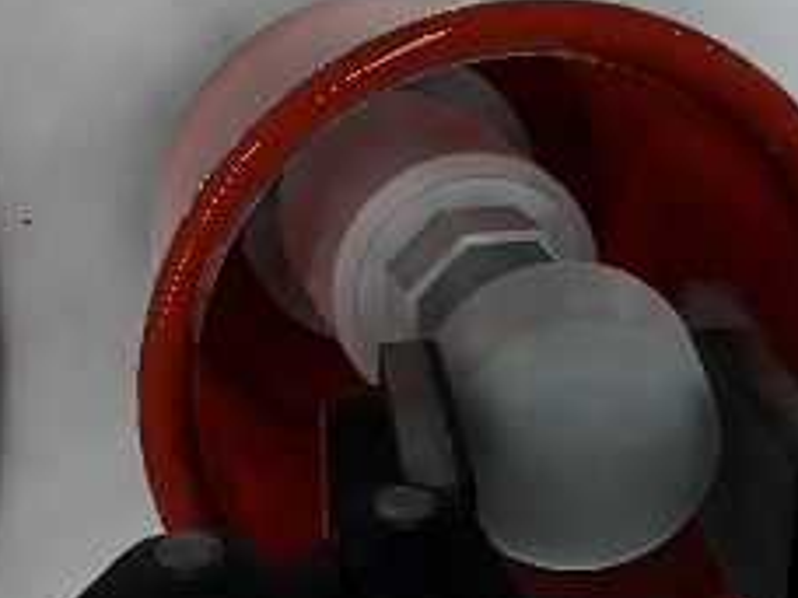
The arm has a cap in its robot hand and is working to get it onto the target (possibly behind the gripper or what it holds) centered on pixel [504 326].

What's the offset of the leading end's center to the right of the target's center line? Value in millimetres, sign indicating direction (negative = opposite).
1.4
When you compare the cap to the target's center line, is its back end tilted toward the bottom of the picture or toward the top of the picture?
Down
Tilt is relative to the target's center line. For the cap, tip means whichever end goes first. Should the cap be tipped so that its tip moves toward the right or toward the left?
Its tip should move toward the left.
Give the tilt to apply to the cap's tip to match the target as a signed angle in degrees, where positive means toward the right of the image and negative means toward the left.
-8°
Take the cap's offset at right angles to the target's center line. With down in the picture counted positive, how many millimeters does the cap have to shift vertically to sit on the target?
-2.3 mm
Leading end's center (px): (558, 392)
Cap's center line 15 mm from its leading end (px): (584, 454)
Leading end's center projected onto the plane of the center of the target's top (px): (514, 343)
